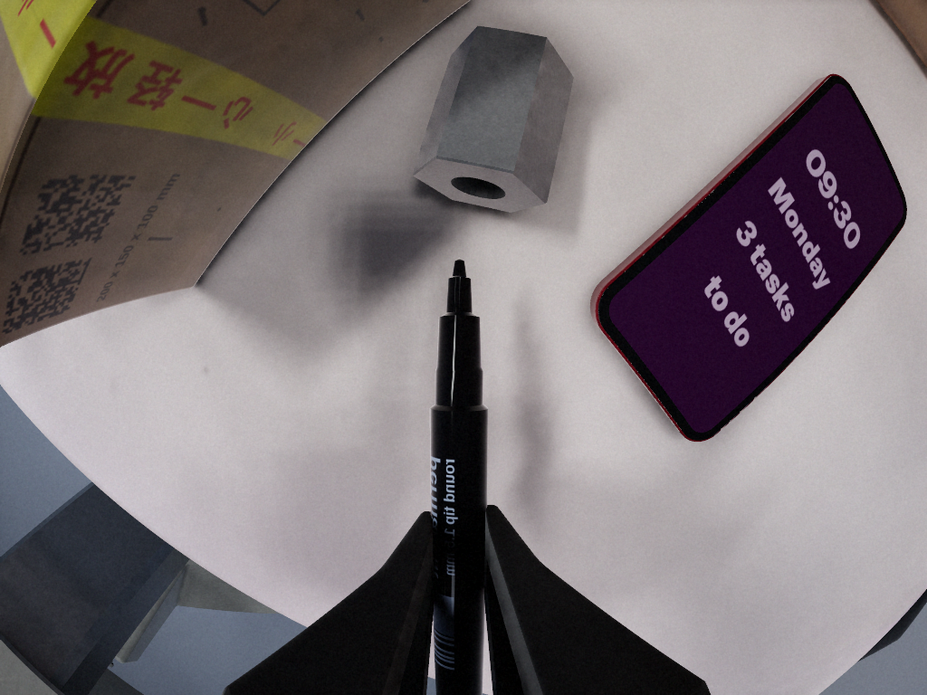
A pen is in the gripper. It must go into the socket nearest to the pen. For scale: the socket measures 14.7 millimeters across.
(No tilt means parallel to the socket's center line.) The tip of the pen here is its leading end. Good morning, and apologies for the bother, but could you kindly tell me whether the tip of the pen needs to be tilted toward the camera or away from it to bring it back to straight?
Toward
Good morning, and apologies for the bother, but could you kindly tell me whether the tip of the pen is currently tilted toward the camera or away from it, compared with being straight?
Away
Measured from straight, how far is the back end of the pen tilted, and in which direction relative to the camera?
5°, toward the camera
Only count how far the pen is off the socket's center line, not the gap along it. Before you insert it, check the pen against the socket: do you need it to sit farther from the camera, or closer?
Farther
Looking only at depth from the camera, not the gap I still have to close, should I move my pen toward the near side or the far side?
Toward the far side.
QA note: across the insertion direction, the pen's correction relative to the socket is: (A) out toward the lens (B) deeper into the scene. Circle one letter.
B
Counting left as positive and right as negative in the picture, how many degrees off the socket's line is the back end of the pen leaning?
-14°
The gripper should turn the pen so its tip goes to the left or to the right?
So the tip goes to the right.
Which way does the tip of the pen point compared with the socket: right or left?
Left
